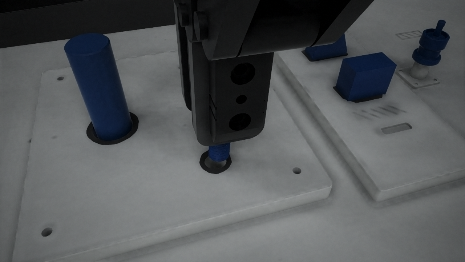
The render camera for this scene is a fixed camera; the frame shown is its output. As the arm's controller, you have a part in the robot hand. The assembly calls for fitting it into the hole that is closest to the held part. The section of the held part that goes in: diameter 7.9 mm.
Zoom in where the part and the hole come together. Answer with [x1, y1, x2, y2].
[170, 120, 270, 220]
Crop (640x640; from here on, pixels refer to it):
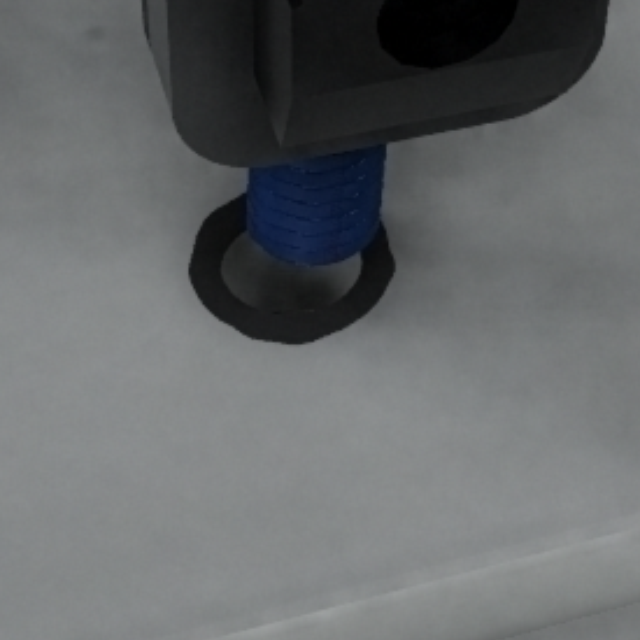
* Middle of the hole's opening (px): (290, 259)
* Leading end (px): (313, 219)
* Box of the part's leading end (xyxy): [246, 172, 379, 268]
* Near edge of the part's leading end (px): (315, 269)
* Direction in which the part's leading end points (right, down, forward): [-0.08, 0.74, 0.67]
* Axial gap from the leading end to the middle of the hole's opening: 5.8 mm
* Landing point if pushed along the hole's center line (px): (315, 282)
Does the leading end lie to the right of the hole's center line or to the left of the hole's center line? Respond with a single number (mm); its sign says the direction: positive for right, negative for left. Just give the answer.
1.4
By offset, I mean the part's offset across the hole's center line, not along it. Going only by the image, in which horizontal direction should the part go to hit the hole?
Leftward
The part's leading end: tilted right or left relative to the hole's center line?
Left
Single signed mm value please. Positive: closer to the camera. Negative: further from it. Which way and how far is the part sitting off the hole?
2.0
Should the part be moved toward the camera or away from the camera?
away from the camera
